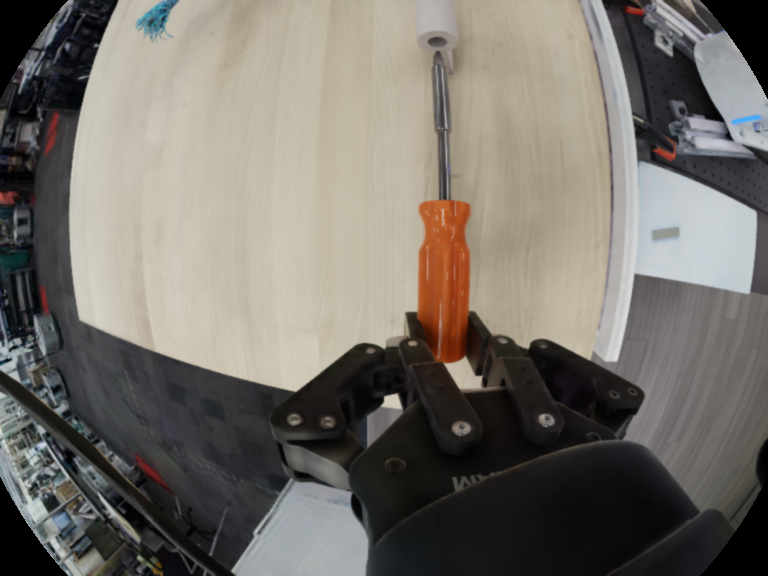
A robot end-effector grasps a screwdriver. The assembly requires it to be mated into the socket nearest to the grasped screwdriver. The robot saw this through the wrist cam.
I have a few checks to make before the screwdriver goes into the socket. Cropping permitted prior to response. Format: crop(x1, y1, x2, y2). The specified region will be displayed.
crop(380, 10, 480, 110)
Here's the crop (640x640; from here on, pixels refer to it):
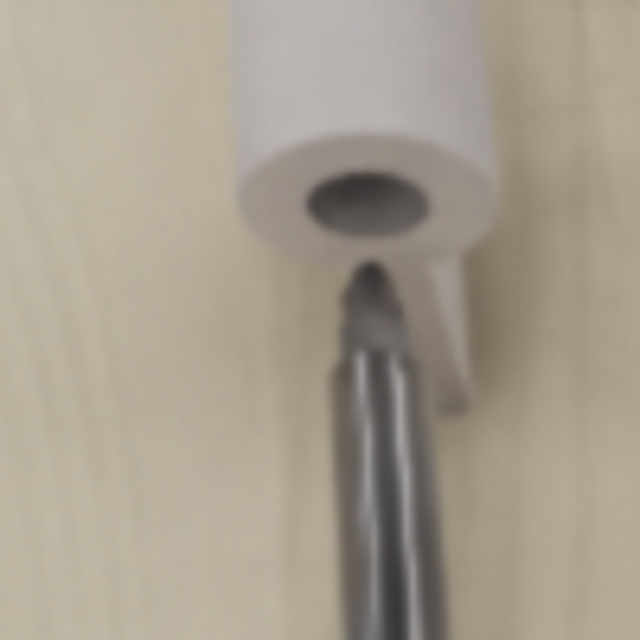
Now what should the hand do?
Tilt the screwdriver's rear end 5° to the far side, pivoting on its leading end. Move the screwdriver 0.0020 m to the near side. Then guide it straight in.
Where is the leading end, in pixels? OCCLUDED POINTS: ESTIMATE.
(369, 267)
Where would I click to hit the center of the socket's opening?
(368, 206)
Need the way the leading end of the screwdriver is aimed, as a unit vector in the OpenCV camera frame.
[0.01, -0.99, -0.11]
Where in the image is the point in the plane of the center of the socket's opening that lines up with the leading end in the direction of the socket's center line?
(366, 216)
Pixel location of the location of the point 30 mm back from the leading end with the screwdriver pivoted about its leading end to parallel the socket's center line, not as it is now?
(381, 510)
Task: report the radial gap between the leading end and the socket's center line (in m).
0.0020 m
